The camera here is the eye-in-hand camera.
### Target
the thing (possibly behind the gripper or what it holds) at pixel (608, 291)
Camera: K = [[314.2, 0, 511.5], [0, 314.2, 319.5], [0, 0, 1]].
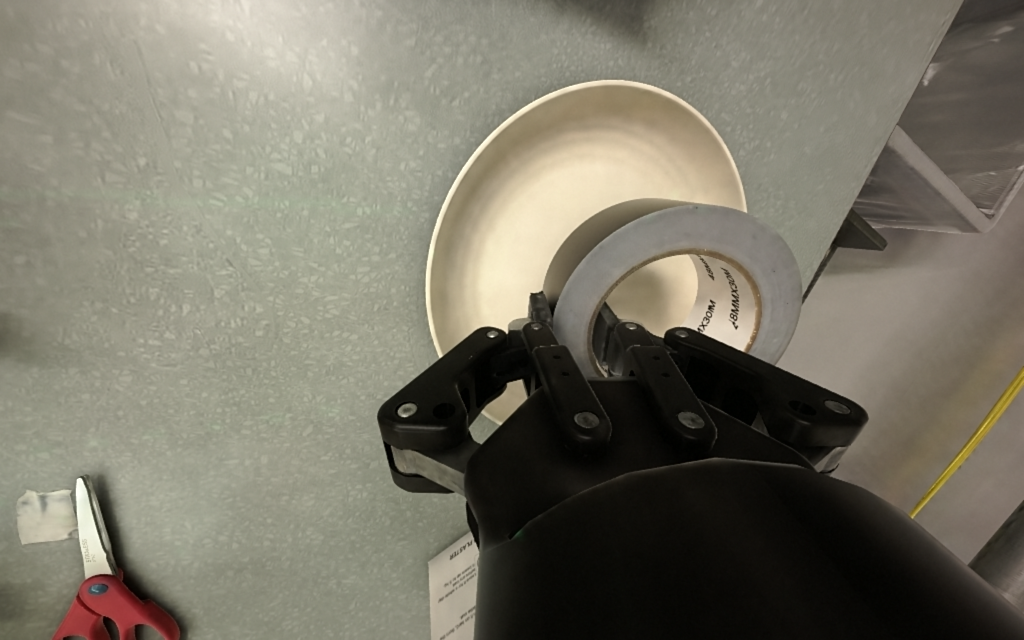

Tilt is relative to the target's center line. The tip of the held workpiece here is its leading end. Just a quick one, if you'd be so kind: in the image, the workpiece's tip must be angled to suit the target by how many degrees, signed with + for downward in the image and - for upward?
+11.2°
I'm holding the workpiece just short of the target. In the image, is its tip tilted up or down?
Up
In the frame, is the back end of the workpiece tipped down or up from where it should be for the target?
down
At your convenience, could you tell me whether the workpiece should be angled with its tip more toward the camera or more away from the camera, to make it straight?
Toward
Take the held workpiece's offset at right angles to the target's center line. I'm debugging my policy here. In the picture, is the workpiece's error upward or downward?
Upward
